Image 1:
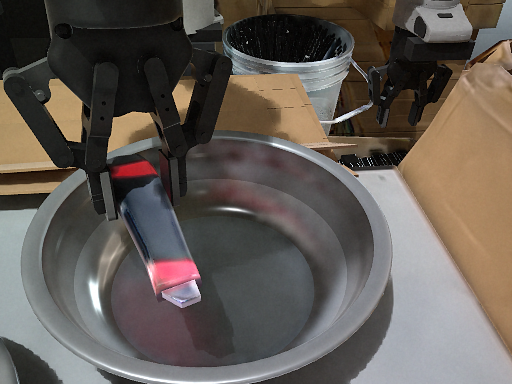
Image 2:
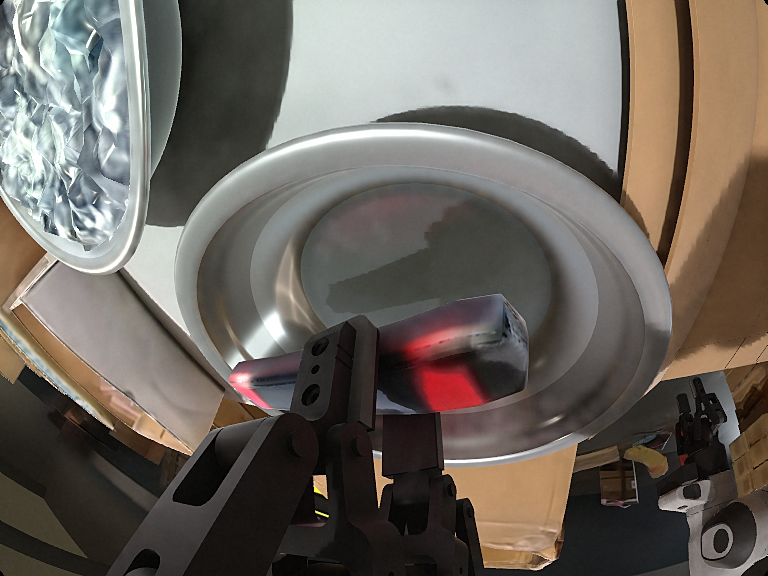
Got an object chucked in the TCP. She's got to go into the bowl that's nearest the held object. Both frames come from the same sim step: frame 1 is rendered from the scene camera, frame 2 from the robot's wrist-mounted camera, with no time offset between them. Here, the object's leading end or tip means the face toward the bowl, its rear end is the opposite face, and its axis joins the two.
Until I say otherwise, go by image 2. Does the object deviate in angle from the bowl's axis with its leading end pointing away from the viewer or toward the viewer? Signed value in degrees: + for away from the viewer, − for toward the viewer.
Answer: 0
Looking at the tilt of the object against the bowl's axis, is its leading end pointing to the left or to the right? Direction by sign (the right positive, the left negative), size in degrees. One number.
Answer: 1
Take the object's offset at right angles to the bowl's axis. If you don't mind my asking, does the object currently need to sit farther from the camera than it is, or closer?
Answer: farther
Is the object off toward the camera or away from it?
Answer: toward
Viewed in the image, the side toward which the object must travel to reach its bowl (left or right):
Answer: Right
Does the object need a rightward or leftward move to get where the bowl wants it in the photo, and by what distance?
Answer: Rightward, 24 mm
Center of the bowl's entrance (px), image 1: (212, 218)
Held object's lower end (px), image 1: (152, 224)
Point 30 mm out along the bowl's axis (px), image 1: (210, 186)
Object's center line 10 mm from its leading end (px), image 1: (150, 213)
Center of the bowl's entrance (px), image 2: (405, 396)
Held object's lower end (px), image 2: (358, 361)
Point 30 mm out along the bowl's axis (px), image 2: (395, 451)
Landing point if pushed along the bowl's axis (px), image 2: (363, 346)
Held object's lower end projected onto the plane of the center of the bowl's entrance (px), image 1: (153, 232)
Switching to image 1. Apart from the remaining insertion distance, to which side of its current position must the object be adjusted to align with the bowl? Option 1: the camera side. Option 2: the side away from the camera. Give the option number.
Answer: 2
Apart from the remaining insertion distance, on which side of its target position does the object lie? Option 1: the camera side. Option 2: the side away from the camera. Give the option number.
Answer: 1
